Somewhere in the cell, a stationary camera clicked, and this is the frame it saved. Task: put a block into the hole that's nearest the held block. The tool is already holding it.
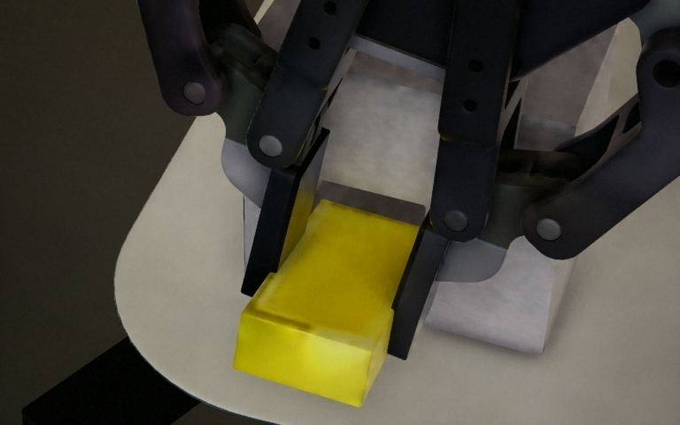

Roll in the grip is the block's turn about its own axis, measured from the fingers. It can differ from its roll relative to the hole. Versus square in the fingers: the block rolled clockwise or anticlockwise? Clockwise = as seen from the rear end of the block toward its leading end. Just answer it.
Anticlockwise

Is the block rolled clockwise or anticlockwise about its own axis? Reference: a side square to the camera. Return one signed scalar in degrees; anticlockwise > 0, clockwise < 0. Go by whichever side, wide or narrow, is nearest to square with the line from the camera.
17.5

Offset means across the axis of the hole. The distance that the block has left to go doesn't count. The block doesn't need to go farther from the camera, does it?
No, it doesn't.

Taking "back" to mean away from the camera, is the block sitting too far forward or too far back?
too far back

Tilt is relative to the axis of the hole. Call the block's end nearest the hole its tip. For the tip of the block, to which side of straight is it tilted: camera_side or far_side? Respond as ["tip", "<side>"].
["tip", "far_side"]

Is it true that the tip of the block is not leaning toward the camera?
Yes

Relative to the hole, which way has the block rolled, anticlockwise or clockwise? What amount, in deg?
Clockwise, 3.5°

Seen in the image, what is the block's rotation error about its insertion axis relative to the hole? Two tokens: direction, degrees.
clockwise 3.5

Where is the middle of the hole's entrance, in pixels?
[359, 217]

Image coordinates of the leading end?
[373, 240]

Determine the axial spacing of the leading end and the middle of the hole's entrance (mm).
3.9 mm

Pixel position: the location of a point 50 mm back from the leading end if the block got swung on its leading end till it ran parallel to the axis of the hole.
[301, 381]
